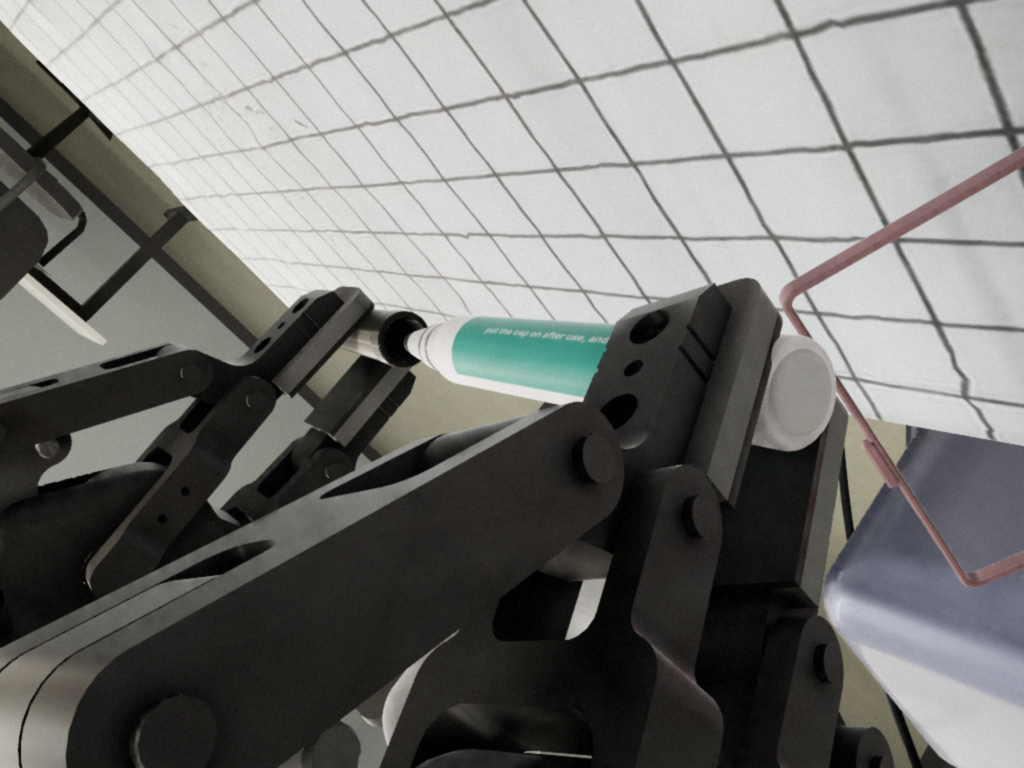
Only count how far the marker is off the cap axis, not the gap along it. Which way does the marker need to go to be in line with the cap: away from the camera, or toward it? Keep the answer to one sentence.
It needs to go away from the camera.
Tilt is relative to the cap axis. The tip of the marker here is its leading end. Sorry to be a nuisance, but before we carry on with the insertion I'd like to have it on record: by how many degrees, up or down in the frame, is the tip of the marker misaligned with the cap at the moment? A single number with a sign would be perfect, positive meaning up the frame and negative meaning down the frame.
-2°
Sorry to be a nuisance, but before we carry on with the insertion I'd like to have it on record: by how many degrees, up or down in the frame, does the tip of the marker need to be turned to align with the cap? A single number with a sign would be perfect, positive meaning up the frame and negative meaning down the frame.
+2°
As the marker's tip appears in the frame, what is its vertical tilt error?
Tip tilted down
